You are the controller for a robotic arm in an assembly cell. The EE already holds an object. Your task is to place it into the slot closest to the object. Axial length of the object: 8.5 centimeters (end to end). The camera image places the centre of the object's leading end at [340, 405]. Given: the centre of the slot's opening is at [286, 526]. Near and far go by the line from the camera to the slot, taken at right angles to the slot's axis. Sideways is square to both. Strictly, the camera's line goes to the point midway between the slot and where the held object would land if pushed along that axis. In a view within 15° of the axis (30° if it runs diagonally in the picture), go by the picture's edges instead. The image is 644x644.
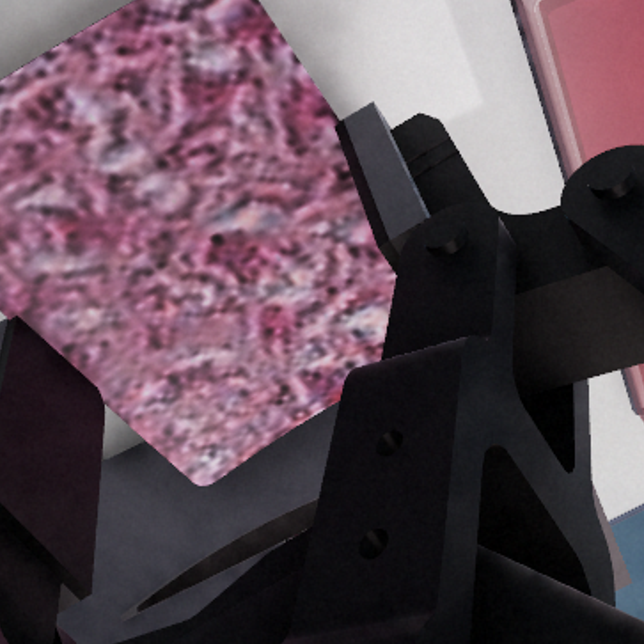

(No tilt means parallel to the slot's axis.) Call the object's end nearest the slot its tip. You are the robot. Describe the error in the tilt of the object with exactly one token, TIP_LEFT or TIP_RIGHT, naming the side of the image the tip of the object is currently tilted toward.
TIP_RIGHT
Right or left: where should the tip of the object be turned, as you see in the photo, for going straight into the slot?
left
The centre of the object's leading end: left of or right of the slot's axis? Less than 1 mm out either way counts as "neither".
right
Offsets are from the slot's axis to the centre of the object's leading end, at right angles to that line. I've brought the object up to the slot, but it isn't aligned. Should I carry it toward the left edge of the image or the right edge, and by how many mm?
The left edge, 19 mm
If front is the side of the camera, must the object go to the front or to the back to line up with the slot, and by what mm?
To the front, 1 mm.
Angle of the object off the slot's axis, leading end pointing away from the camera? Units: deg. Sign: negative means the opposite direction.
-4
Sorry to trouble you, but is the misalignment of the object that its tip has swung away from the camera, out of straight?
No
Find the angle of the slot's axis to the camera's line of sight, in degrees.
35
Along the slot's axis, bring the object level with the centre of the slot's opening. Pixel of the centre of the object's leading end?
[369, 451]
